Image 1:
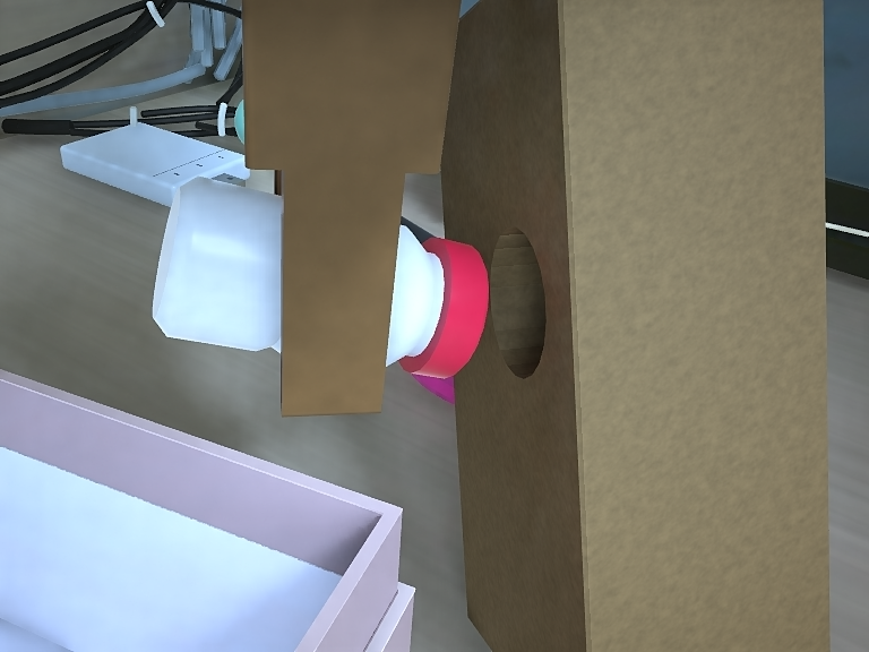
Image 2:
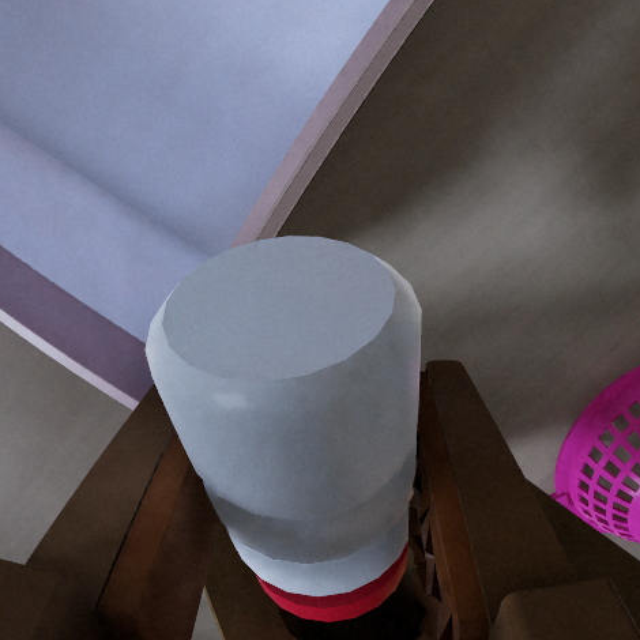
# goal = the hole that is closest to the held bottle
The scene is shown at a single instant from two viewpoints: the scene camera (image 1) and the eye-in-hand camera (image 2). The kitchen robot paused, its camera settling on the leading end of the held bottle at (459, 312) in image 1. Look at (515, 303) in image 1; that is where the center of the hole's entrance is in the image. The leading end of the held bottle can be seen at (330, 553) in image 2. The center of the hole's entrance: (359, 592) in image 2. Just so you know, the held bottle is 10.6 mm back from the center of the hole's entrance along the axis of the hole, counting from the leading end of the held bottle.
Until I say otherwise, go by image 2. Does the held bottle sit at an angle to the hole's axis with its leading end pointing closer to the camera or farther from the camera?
Farther
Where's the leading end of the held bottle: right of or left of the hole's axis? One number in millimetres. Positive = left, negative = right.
3
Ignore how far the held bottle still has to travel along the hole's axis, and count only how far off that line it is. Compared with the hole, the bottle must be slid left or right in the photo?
Right
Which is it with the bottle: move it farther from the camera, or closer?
Move it farther from the camera, 1 mm.
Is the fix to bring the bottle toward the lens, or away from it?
Away from the lens, 1 mm.
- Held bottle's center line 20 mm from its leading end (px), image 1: (336, 287)
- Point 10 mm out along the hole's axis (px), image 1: (456, 308)
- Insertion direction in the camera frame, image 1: [0.96, -0.09, 0.26]
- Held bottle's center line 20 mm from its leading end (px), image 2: (312, 475)
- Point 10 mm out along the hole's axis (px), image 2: (353, 550)
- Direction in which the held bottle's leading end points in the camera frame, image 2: [0.05, 0.80, 0.59]
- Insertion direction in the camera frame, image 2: [0.07, 0.94, 0.32]
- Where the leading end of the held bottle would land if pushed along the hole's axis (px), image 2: (338, 599)
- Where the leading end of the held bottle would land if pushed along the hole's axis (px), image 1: (523, 306)
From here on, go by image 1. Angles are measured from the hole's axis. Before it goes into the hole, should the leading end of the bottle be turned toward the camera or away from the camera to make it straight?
toward
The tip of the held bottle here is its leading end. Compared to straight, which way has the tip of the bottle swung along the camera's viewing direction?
Away from the camera
